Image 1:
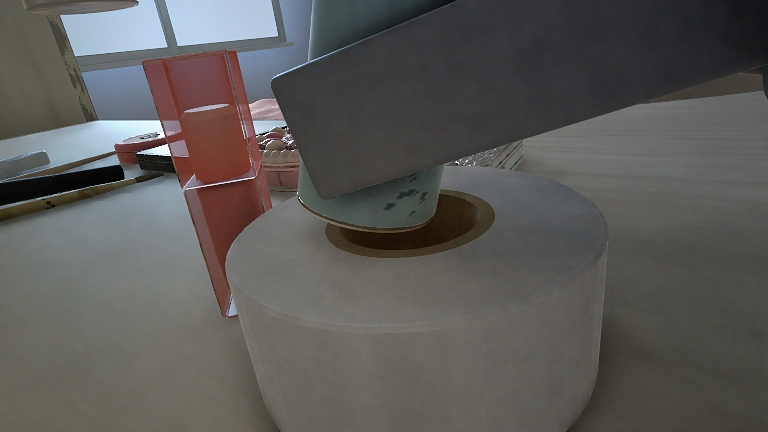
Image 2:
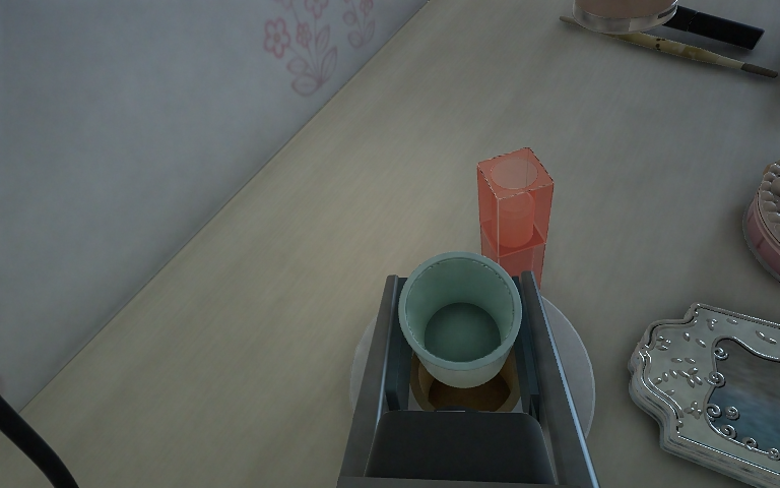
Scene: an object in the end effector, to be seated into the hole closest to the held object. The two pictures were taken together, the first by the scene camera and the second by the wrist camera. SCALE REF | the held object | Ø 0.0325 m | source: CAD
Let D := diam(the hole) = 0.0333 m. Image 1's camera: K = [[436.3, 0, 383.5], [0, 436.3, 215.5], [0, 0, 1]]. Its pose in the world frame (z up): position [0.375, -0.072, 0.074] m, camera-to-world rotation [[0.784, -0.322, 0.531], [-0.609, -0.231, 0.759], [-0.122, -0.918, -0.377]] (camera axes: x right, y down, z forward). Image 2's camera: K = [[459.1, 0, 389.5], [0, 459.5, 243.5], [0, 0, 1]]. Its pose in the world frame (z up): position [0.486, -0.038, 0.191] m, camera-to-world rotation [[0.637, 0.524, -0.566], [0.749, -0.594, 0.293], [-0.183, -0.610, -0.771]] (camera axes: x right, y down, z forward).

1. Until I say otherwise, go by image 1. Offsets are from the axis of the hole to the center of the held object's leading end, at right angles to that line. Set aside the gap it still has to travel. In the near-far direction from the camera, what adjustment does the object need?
Move it nearer the camera.
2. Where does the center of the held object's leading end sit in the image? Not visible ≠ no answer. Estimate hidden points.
[366, 205]
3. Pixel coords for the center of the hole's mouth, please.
[408, 217]
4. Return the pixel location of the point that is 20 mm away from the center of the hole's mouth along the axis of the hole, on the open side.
[399, 134]
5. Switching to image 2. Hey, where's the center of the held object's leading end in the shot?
[462, 341]
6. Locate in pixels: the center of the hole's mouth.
[465, 371]
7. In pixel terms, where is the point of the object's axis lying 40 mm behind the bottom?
[459, 314]
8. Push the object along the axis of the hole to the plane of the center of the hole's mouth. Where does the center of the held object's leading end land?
[462, 346]
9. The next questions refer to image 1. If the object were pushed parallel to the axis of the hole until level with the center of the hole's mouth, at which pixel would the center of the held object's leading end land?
[368, 221]
